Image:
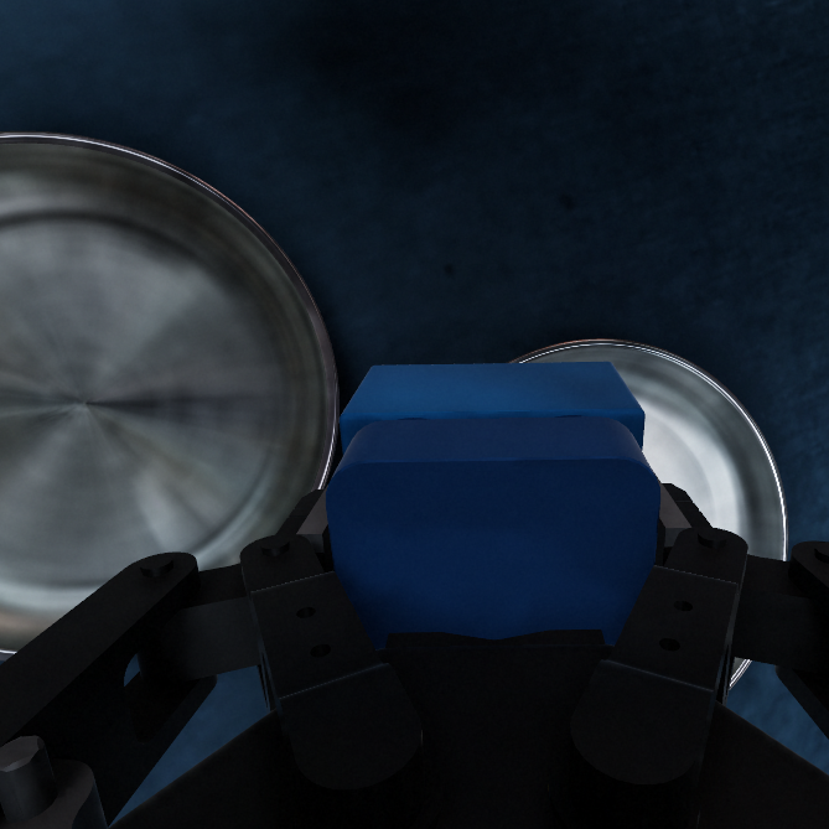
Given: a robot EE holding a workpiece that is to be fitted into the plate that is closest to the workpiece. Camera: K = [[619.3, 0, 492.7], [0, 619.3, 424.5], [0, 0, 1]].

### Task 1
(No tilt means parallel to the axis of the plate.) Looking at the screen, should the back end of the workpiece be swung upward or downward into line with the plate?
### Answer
upward

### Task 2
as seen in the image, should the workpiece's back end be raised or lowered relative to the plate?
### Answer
it should be raised.

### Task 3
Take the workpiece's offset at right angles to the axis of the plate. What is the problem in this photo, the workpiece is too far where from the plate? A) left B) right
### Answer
A

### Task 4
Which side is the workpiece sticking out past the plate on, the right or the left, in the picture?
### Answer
left

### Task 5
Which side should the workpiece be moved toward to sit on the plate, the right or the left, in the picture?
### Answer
right

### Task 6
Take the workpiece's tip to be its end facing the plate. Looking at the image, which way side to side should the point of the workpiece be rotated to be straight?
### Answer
Left

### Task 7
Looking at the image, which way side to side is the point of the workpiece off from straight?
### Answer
Right

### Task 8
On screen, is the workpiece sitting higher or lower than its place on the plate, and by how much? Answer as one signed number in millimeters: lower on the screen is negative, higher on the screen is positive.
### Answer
+31.4 mm
